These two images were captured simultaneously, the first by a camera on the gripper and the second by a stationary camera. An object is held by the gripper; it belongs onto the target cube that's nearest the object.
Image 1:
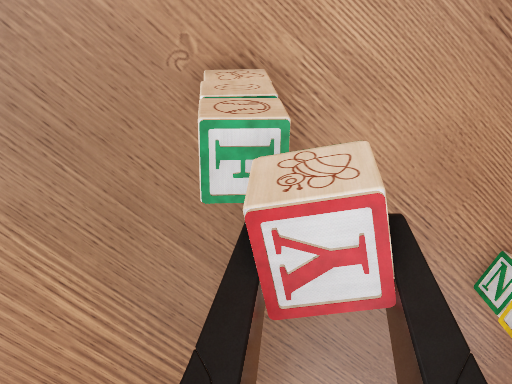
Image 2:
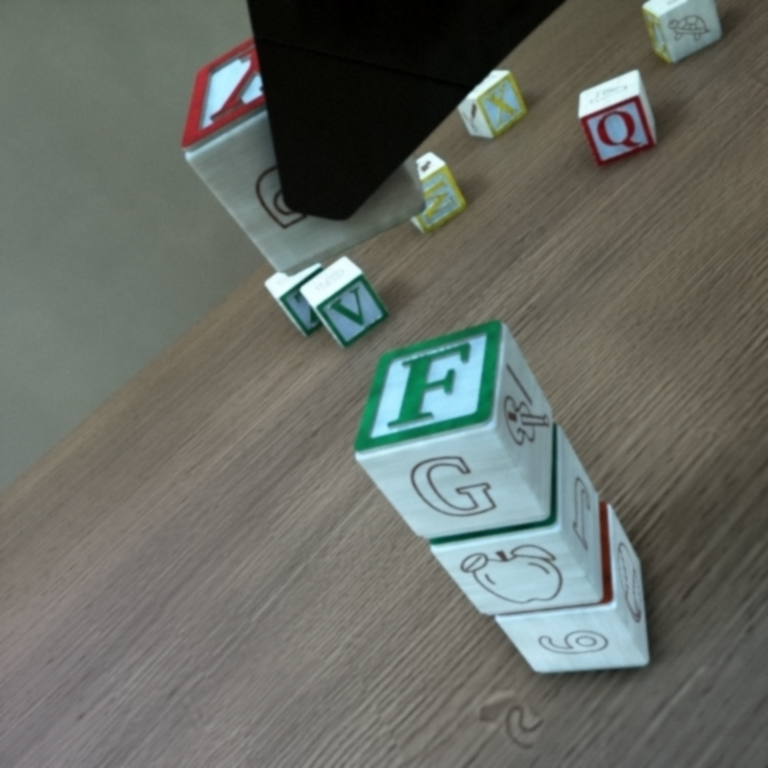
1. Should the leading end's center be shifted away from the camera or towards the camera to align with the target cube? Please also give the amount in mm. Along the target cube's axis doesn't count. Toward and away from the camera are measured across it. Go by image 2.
16.1 mm towards
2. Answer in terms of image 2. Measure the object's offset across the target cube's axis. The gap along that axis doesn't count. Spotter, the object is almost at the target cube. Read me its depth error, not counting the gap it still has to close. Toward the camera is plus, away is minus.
-16.1 mm
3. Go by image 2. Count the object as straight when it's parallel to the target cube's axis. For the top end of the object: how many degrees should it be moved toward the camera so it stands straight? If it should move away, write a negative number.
-9.6°
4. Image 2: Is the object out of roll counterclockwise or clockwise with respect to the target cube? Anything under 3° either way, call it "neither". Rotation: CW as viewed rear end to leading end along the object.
Counterclockwise
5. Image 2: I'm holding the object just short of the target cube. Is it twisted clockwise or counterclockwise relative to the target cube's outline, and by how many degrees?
Counterclockwise, 12.5 degrees.
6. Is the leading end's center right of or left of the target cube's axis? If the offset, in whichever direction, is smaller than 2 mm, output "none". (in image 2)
Right
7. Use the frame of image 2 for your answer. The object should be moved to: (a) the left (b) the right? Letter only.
a
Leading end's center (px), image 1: [317, 198]
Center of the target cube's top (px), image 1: [244, 162]
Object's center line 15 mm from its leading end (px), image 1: [320, 226]
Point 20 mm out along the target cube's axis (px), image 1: [249, 186]
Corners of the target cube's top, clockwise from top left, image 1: [198, 119], [290, 119], [287, 202], [201, 204]
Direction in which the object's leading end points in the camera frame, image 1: [0.07, -0.44, 0.89]
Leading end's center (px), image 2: [350, 201]
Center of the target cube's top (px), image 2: [428, 383]
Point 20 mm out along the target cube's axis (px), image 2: [379, 307]
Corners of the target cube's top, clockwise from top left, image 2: [380, 354], [501, 317], [489, 420], [351, 452]
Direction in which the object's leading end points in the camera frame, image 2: [0.46, 0.58, 0.67]
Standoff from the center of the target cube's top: 34.1 mm
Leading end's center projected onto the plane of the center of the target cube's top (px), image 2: [430, 331]
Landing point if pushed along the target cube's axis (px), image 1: [297, 155]
